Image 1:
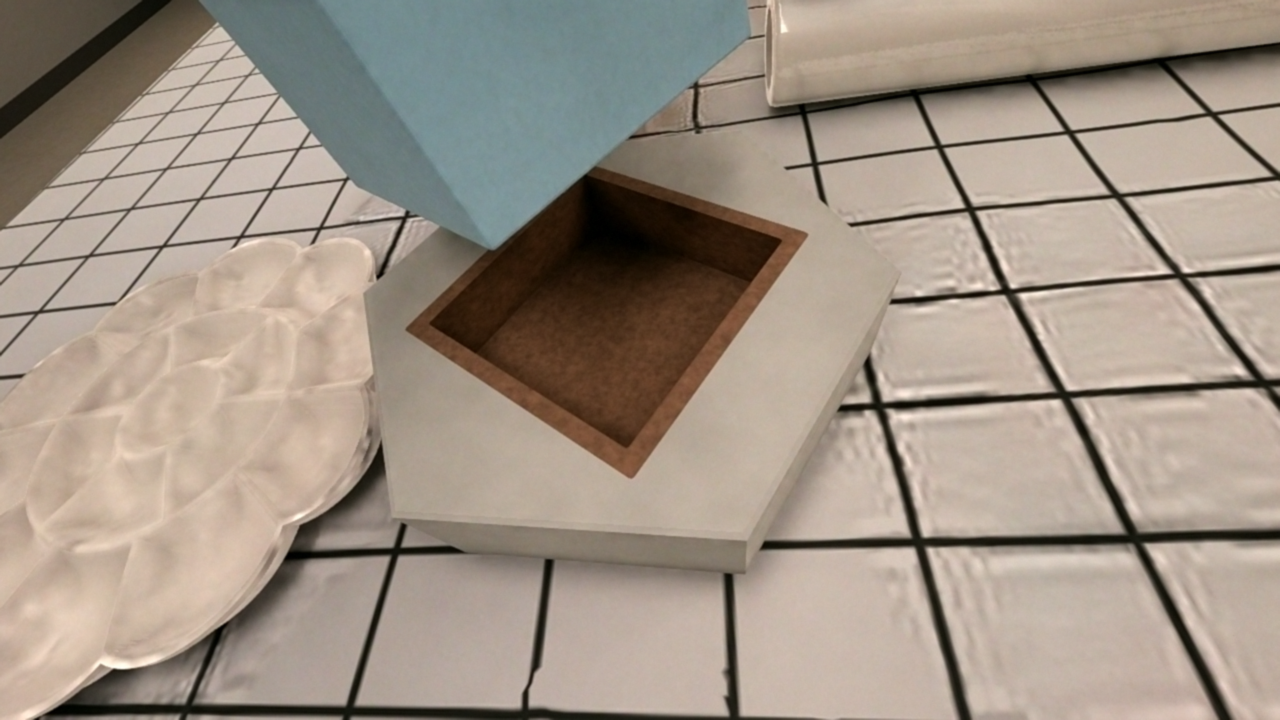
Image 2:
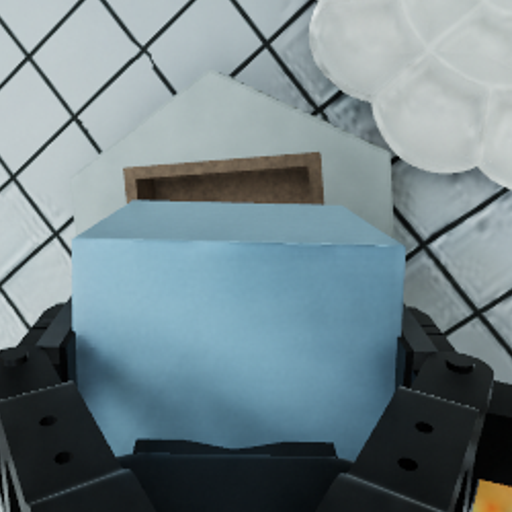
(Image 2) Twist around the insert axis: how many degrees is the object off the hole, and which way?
6°, clockwise
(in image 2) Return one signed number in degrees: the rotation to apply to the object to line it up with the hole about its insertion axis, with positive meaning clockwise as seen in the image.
-6
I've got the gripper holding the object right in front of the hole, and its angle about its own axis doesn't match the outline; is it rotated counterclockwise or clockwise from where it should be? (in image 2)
It's rotated 6° clockwise from where it should be.
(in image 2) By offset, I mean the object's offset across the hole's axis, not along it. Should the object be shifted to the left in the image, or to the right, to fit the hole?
It should be shifted to the left.
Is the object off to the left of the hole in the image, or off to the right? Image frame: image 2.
It's off to the right.
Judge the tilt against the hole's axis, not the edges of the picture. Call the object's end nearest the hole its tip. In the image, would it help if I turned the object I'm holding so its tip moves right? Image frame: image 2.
Yes
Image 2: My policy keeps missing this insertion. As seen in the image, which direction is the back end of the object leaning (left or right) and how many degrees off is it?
Right, 12 degrees
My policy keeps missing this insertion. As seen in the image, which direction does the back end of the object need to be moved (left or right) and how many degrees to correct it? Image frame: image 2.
Left, 12 degrees
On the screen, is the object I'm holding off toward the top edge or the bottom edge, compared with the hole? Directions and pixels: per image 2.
bottom
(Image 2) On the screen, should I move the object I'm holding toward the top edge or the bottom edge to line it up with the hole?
top
